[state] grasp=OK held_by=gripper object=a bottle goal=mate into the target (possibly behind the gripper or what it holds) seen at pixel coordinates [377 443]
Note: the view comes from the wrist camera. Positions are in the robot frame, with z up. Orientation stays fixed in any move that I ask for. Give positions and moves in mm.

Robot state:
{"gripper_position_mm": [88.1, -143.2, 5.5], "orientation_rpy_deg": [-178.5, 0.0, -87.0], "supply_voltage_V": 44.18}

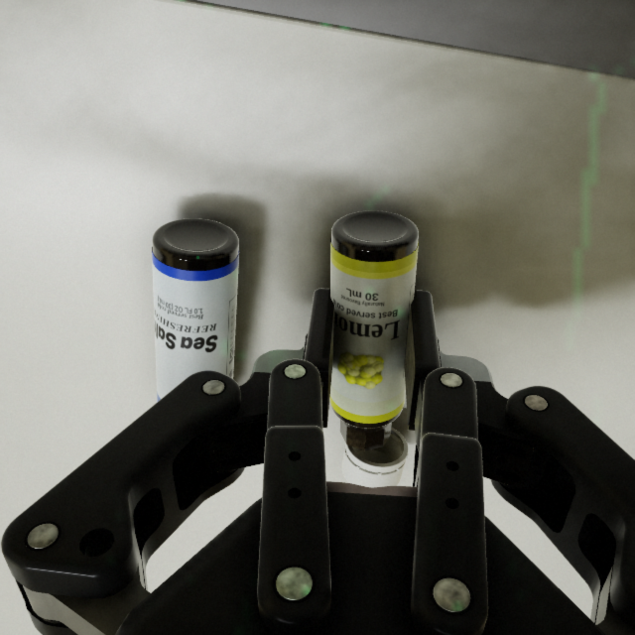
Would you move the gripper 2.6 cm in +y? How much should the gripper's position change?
[0.0, 26.0, 0.0]
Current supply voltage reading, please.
44.18 V
